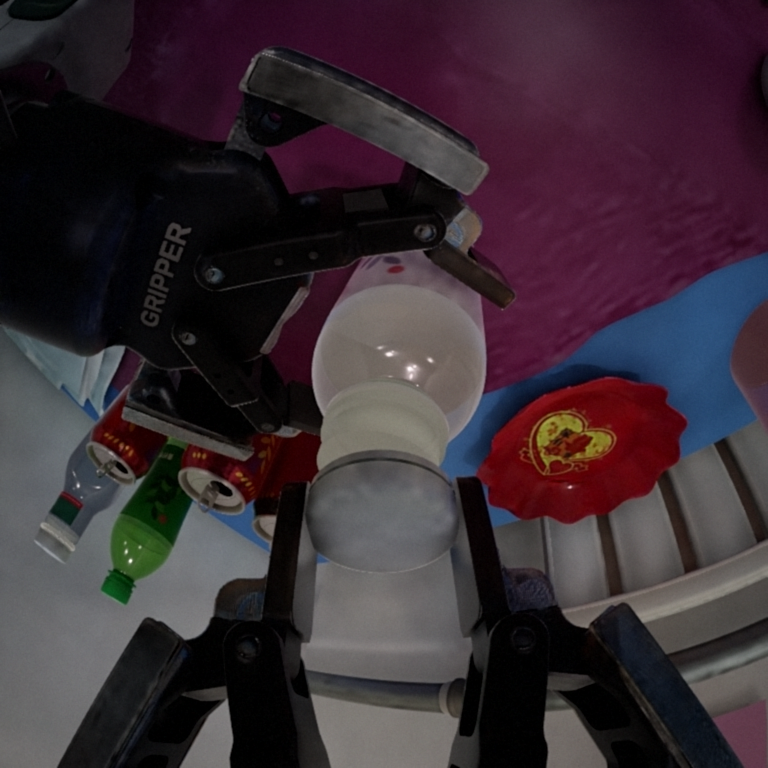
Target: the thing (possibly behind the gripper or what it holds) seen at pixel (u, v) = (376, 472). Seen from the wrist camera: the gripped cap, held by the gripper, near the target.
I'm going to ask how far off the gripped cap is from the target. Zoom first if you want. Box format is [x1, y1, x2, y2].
[250, 340, 480, 570]
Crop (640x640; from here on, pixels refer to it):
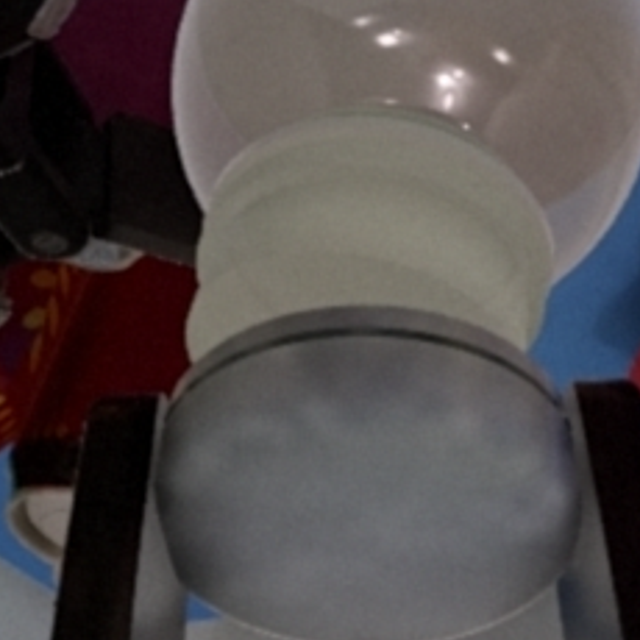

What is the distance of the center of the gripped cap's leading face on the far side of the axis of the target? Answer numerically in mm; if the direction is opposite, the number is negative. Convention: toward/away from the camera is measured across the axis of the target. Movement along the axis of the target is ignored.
0

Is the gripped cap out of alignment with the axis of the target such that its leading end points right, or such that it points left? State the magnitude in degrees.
left, 7.0 deg

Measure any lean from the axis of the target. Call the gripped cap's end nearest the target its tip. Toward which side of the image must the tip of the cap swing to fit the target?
Right

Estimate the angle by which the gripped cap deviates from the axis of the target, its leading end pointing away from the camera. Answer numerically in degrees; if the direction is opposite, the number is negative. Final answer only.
8.0

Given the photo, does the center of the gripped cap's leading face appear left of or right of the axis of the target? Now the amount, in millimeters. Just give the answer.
right, 3 mm
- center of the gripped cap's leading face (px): (366, 452)
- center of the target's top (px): (351, 369)
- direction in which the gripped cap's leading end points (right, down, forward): [0.01, -0.54, 0.84]

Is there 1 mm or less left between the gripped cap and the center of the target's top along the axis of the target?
no
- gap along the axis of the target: 10 mm
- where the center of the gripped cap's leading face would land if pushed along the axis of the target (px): (381, 372)
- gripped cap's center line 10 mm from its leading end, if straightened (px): (350, 542)
